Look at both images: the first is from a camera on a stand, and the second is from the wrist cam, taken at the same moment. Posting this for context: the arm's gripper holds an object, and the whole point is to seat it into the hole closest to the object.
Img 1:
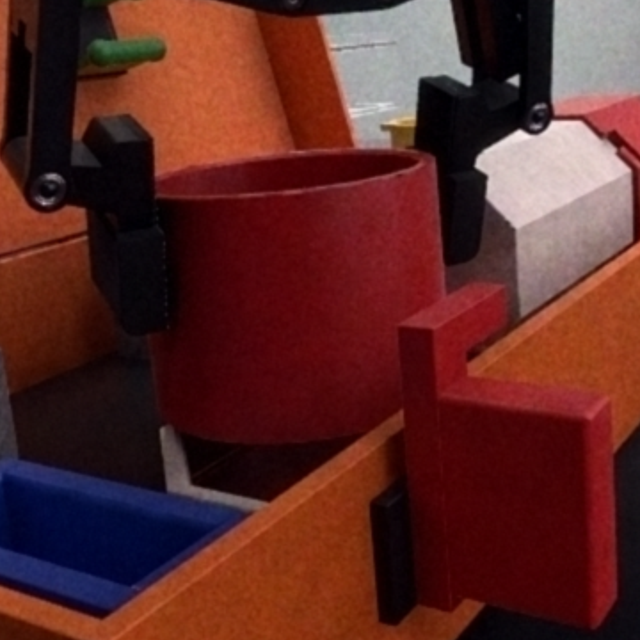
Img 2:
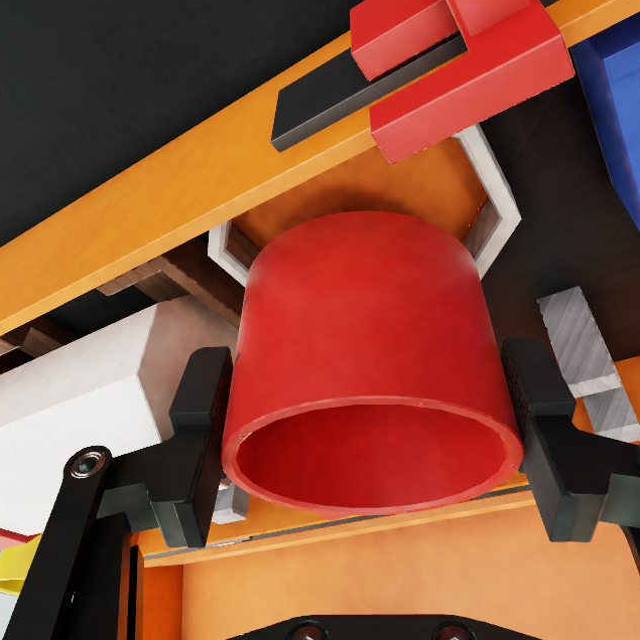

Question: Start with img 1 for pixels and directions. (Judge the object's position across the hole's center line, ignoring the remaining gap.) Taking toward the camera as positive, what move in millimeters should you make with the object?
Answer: 15 mm
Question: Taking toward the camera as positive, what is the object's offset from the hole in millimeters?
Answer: -15 mm
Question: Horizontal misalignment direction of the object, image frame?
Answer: left
